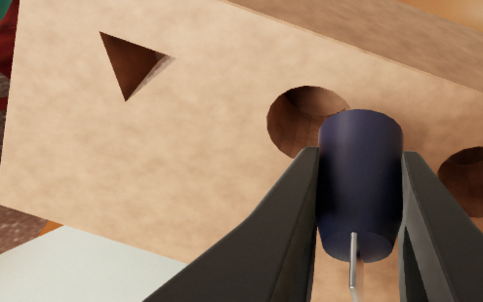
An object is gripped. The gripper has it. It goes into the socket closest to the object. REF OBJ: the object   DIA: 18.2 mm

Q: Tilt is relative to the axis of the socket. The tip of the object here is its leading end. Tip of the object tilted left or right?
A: Left
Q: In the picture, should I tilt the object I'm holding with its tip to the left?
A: No
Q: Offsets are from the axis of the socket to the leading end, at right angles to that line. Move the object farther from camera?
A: Yes
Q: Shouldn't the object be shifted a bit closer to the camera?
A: No
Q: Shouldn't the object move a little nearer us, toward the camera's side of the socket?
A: No
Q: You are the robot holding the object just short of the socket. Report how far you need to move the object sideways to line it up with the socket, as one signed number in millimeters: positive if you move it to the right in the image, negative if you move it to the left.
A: -11.1 mm
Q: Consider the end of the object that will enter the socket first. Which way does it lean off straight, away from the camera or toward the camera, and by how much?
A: Toward the camera, 20.0°
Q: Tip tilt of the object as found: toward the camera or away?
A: As found, the tip is tilted 20.0° toward the camera.
